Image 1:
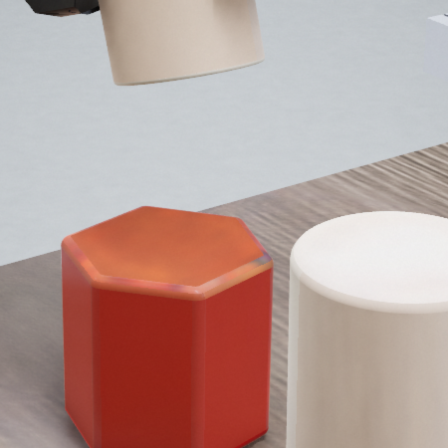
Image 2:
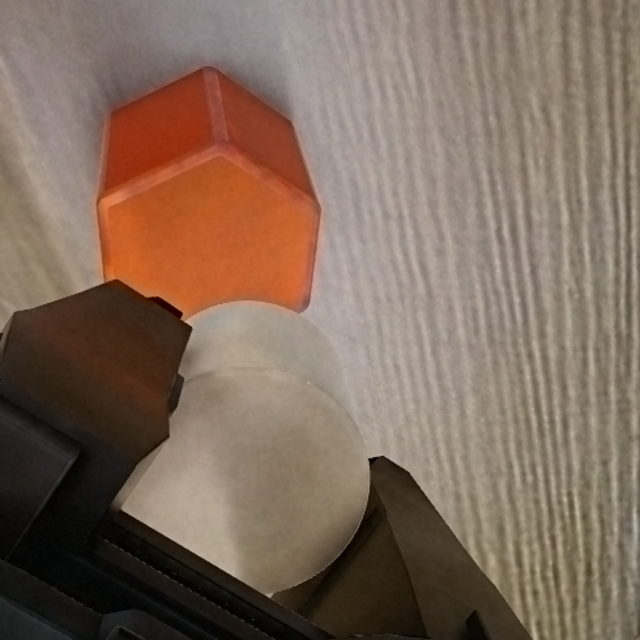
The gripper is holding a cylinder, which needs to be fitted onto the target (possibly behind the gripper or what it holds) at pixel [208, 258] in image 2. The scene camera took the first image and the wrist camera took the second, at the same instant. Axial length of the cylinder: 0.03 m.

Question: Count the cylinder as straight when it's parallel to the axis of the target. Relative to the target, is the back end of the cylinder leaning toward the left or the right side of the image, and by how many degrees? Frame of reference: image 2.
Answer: Toward the left side, 3 degrees
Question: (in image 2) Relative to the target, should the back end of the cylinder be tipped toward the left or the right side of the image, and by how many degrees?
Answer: Toward the right side, 3 degrees
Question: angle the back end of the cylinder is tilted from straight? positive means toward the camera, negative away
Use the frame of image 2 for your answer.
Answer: +18°
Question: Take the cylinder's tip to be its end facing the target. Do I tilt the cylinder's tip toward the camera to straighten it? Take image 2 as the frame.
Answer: Yes.
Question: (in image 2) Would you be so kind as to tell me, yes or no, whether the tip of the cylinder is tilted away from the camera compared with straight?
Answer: Yes
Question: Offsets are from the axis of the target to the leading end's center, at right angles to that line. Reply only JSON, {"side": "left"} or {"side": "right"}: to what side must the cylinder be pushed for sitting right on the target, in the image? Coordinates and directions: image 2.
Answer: {"side": "left"}
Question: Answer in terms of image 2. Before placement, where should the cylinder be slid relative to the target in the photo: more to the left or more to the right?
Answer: It should be slid more to the left.
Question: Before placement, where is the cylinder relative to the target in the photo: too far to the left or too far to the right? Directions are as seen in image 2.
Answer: It's too far to the right.
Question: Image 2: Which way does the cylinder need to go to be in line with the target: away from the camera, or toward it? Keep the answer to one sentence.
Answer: It needs to go toward the camera.
